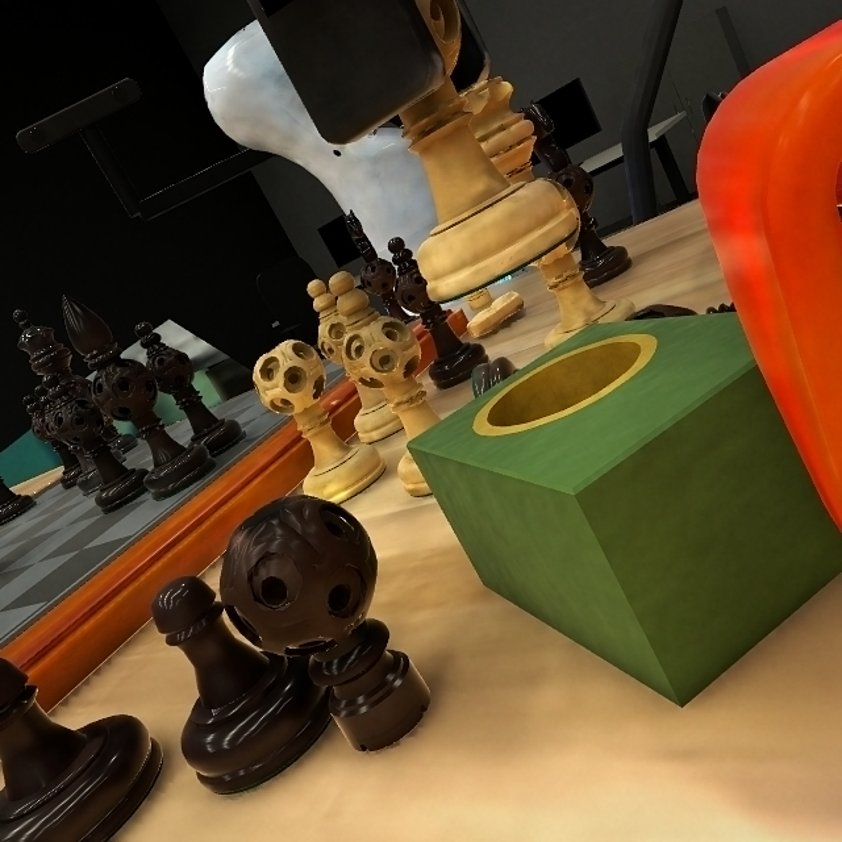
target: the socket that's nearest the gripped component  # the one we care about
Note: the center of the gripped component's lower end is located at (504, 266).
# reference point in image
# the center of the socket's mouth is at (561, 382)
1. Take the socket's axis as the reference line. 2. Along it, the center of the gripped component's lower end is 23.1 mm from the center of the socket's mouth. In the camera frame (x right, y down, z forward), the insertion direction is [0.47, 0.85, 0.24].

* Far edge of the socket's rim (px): (552, 363)
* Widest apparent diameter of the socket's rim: 170 px
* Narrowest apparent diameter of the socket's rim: 46 px
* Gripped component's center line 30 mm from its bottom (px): (426, 108)
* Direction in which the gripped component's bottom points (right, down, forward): [0.47, 0.85, 0.23]
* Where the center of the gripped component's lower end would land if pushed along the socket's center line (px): (559, 377)
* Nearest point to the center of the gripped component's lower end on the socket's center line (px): (505, 268)
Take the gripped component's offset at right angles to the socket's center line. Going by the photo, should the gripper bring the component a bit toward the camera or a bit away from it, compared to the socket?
A bit toward the camera, 3.8 mm.
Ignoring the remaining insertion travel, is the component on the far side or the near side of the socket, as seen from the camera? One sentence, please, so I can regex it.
It is on the far side.
